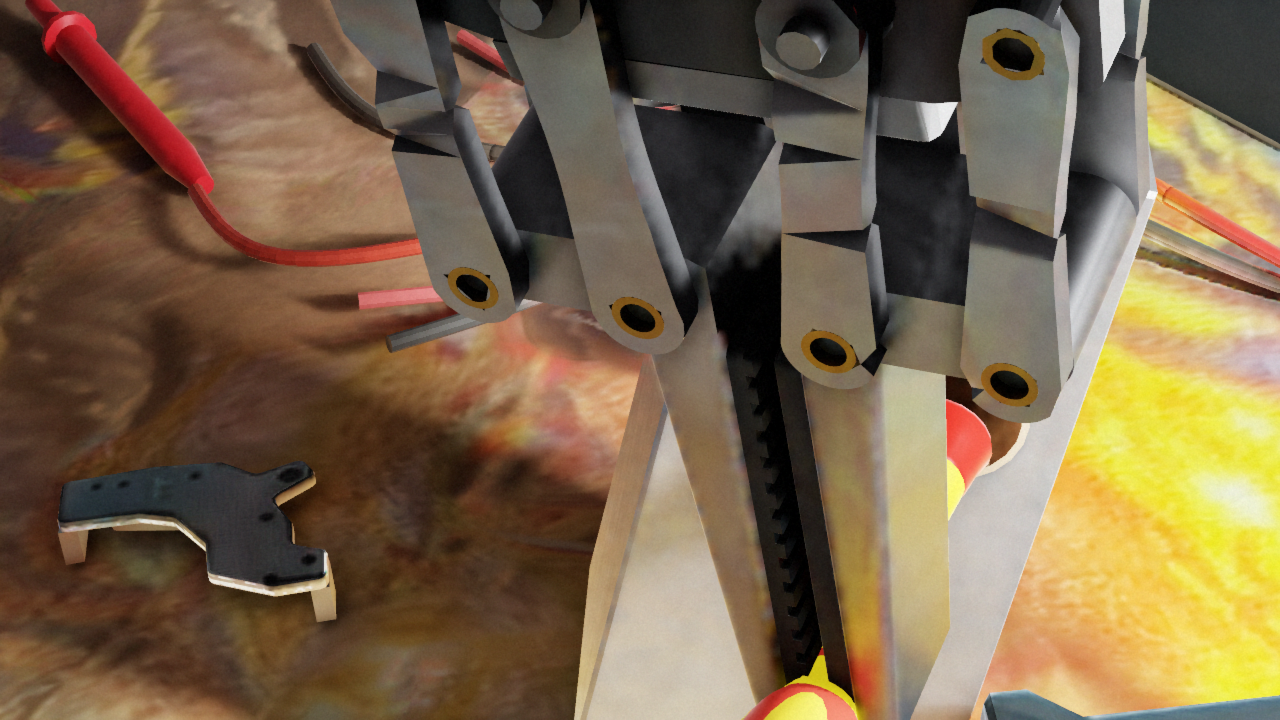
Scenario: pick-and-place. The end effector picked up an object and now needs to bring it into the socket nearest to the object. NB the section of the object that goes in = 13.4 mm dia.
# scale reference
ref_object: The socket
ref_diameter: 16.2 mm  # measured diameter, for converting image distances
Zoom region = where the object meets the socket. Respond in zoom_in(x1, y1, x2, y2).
zoom_in(810, 260, 1080, 530)
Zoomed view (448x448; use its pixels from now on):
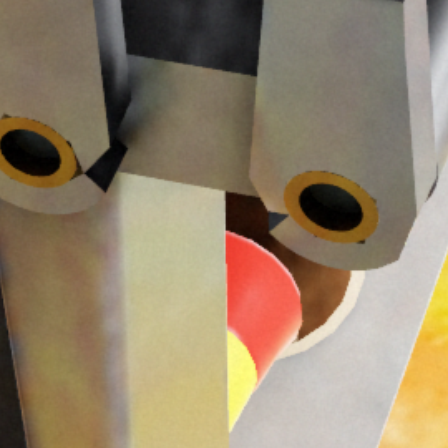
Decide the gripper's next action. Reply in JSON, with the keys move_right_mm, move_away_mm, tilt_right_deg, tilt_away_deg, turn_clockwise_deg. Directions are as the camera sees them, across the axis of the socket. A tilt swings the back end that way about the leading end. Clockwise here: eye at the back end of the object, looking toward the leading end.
{"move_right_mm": 1.7, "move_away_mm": 3.5, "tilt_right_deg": 21, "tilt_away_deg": -11, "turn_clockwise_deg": 0}
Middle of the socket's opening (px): (247, 268)
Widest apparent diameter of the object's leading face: 169 px
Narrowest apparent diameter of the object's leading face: 110 px
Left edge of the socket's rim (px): (143, 274)
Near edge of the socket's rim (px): (242, 181)
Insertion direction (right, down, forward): [0.05, -0.55, 0.83]
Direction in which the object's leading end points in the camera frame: [0.38, -0.67, 0.63]
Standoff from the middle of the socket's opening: 6.4 mm
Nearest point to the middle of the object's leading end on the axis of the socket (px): (250, 314)
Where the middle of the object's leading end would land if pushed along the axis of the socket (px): (223, 233)
